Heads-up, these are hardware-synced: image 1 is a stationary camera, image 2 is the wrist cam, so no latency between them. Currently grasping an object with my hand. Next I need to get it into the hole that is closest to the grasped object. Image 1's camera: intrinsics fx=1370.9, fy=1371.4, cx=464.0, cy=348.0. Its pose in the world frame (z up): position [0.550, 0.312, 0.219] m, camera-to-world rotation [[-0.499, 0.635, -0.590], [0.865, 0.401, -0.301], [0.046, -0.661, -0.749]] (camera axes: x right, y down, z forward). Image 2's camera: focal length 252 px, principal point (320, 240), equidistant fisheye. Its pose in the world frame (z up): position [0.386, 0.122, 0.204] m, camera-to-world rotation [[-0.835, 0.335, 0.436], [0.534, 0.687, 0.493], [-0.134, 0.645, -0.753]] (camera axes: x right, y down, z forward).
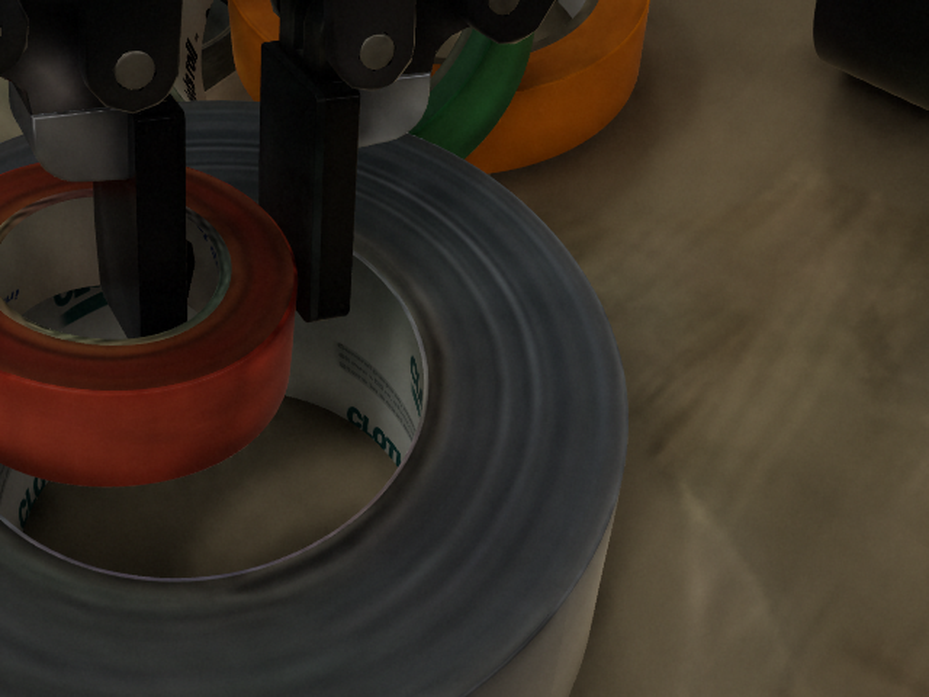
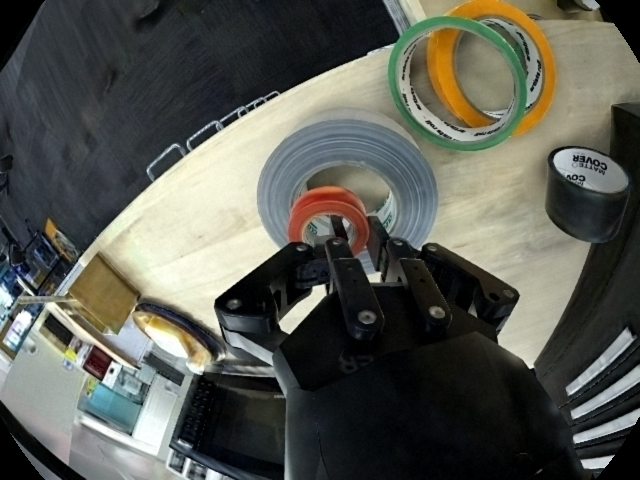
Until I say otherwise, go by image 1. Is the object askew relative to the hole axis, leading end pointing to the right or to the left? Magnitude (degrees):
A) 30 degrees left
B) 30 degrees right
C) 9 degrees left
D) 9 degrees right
C

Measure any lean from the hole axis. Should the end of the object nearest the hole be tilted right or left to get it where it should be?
right

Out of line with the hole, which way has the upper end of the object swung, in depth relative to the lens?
Away from the lens

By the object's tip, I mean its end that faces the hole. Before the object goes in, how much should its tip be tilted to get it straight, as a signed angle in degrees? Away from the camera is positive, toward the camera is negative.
+4°

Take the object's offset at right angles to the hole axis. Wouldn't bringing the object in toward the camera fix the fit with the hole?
No

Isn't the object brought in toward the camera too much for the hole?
Yes

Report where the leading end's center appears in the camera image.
(112, 355)

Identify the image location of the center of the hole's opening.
(193, 375)

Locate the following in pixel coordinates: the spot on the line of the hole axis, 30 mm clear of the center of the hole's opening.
(172, 240)

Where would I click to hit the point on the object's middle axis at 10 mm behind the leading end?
(112, 306)

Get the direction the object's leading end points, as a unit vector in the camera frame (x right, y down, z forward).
[-0.17, 0.72, 0.67]

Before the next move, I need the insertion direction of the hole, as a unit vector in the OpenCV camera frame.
[-0.05, 0.66, 0.75]

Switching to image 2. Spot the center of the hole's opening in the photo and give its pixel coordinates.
(345, 212)

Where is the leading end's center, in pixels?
(328, 219)

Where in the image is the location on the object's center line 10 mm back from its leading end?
(328, 227)

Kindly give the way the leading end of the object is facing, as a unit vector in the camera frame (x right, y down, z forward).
[-0.02, -0.63, 0.78]

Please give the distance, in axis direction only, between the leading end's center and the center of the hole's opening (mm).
10.6

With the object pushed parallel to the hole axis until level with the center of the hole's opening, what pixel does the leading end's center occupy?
(329, 211)

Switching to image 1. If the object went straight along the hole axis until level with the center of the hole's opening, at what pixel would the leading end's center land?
(122, 399)

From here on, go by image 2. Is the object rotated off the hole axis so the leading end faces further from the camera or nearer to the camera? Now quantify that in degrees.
3 degrees further

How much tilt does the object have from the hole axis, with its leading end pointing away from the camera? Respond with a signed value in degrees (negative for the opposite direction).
3
